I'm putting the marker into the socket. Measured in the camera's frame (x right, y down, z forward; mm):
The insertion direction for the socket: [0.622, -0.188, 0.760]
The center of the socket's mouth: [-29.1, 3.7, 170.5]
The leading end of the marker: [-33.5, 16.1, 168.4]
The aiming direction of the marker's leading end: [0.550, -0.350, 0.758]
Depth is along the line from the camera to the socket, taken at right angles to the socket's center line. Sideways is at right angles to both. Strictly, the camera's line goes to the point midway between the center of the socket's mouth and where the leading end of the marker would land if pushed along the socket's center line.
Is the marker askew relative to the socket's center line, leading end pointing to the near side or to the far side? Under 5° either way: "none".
none

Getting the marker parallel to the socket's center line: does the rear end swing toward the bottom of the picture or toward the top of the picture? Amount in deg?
Up, 10°

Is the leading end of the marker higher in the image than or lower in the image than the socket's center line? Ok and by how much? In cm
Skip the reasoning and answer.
Lower, 1.06 cm

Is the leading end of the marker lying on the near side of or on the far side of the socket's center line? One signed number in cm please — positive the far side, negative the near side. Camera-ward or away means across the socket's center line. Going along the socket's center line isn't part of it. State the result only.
+0.46
